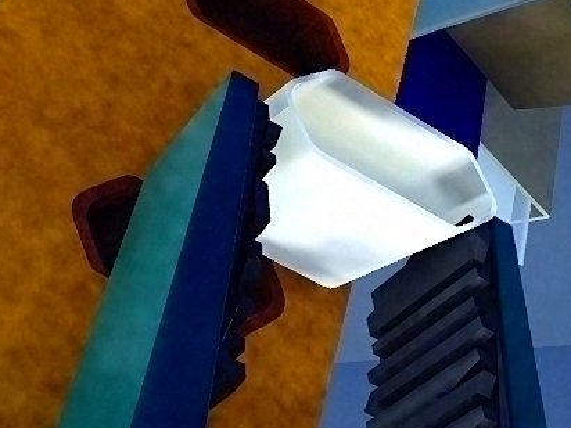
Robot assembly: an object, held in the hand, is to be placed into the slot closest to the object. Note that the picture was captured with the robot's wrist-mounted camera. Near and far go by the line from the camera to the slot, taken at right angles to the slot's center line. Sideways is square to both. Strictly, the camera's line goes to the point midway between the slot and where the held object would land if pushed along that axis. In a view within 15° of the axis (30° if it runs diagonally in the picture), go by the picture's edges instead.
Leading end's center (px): x=276, y=220
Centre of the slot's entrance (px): x=183, y=256
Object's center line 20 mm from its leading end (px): x=348, y=179
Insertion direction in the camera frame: [-0.51, 0.35, 0.78]
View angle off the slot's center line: 31 degrees
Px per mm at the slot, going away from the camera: 4.8
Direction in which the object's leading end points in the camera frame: [-0.50, 0.36, 0.78]
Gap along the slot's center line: 29.7 mm
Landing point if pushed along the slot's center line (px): x=191, y=267
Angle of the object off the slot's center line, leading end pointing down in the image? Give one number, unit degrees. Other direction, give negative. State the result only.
+1
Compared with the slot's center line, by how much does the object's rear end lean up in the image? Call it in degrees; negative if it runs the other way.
+1
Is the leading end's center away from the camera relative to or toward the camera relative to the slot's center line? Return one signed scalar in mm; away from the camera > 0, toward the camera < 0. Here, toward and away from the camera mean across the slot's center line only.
+0.4
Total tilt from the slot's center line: 1 degree
